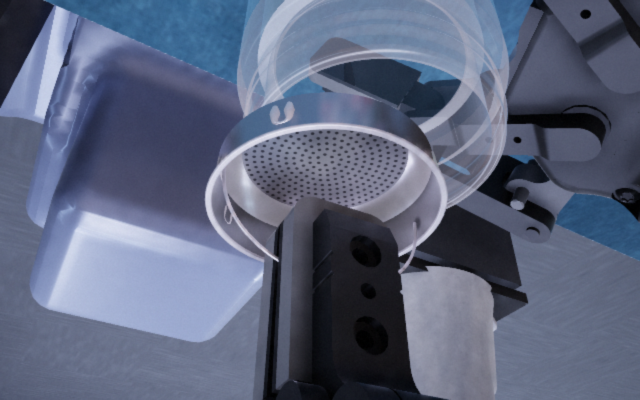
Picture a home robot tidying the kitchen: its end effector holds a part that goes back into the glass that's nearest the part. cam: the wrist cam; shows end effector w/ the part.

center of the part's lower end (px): (325, 159)
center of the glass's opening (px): (374, 153)
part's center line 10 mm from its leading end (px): (325, 193)
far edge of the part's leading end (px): (328, 214)
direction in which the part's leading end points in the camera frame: [-0.01, -0.79, 0.62]
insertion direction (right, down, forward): [0.02, -0.79, 0.62]
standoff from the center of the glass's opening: 5.6 mm
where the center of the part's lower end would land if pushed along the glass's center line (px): (325, 141)
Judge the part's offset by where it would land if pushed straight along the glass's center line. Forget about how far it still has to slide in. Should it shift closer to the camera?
No
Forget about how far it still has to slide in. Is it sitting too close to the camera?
Yes
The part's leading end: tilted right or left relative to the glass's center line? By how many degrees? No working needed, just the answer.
left, 2 deg
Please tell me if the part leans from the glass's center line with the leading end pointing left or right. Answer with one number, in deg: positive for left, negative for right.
2
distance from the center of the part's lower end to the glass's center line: 12.3 mm
